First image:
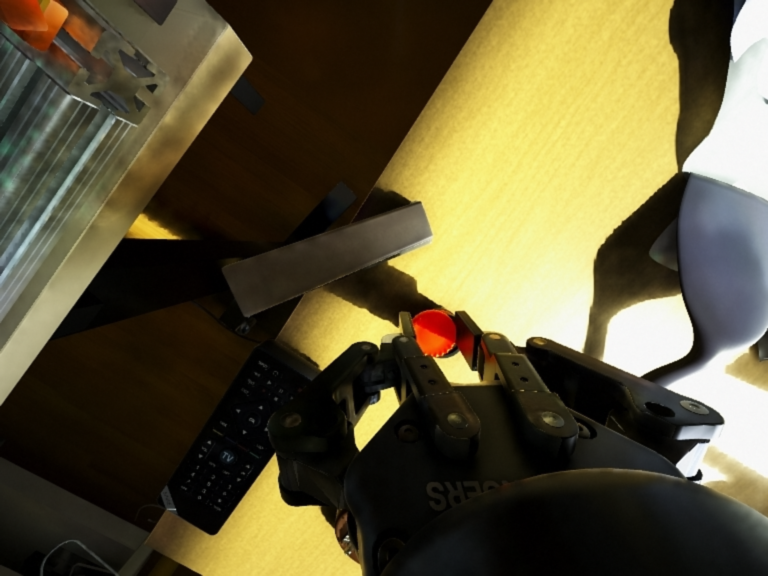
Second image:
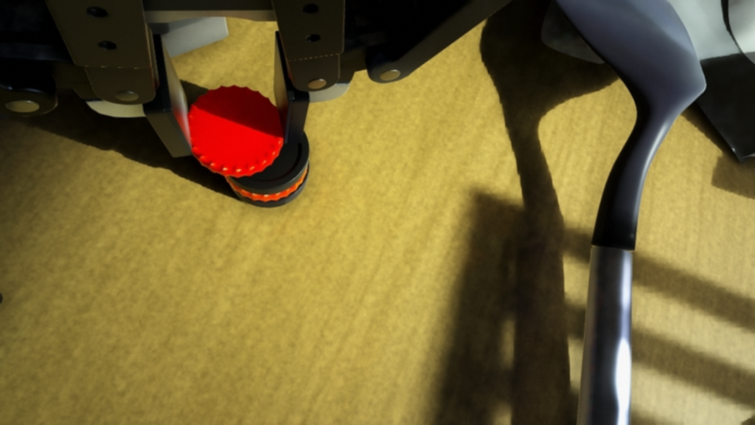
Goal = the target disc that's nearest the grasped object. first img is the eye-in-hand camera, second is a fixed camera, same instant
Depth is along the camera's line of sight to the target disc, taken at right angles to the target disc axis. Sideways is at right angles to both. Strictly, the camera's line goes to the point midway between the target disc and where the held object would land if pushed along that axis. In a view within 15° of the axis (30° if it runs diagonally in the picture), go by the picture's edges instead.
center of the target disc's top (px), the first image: [442, 336]
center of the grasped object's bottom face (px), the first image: [430, 332]
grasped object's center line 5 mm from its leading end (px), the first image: [432, 334]
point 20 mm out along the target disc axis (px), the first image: [449, 348]
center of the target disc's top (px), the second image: [264, 147]
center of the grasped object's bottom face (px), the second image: [236, 134]
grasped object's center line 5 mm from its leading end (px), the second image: [235, 128]
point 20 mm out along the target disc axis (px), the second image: [261, 119]
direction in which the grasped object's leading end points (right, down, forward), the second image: [-0.24, 0.25, 0.94]
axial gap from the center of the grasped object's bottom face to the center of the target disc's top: 2.6 mm
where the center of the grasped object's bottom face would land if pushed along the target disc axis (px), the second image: [237, 138]
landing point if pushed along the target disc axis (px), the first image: [430, 330]

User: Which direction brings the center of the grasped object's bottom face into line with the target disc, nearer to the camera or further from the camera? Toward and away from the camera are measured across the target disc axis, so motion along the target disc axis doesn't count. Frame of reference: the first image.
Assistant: further

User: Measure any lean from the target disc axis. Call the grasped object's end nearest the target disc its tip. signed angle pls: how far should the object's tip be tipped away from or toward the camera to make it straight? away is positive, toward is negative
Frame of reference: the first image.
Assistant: +3°

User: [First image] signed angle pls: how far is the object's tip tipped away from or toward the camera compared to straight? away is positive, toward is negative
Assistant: -3°

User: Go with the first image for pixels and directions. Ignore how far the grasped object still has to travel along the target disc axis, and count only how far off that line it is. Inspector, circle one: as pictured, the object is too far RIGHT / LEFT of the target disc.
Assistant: Left

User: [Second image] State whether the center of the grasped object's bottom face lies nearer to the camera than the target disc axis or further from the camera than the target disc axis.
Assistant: further

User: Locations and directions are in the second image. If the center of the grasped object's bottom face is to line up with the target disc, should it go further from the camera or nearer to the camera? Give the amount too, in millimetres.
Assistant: nearer, 4.7 mm

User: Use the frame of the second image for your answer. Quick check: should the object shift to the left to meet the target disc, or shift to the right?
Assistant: It should shift to the right.

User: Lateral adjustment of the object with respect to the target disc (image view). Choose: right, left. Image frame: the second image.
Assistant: Right
